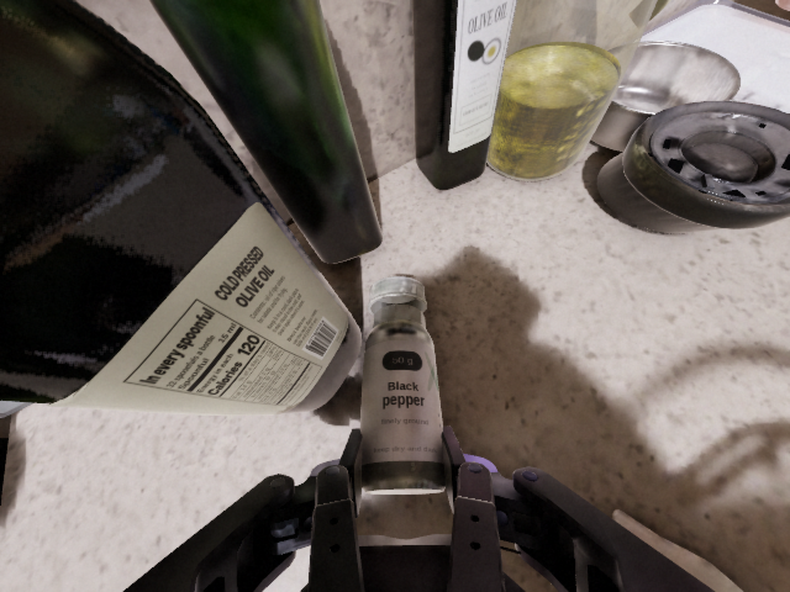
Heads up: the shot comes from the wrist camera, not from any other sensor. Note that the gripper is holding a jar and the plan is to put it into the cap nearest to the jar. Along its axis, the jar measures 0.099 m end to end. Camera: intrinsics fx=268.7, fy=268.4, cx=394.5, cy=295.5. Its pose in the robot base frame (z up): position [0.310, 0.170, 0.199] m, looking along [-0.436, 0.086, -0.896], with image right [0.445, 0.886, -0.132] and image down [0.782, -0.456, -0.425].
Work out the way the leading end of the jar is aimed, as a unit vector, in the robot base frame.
[-0.89, 0.39, -0.24]
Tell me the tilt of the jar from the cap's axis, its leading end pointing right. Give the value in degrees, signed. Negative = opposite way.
1.0
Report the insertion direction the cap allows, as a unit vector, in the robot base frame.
[-0.91, 0.41, -0.05]
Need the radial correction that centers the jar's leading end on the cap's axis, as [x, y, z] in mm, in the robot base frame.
[-0.3, -0.3, 2.3]
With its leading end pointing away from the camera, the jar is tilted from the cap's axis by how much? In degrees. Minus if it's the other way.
10.9
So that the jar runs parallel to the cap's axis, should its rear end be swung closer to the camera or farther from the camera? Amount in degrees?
10.9 deg farther
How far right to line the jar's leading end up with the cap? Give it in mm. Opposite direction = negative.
-0.6
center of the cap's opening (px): (397, 308)
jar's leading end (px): (398, 319)
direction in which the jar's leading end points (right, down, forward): [-0.01, -0.77, 0.63]
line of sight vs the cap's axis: 64.1 deg
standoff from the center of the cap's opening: 7.9 mm
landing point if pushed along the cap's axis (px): (398, 309)
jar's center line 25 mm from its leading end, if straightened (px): (400, 354)
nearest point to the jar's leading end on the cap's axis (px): (397, 318)
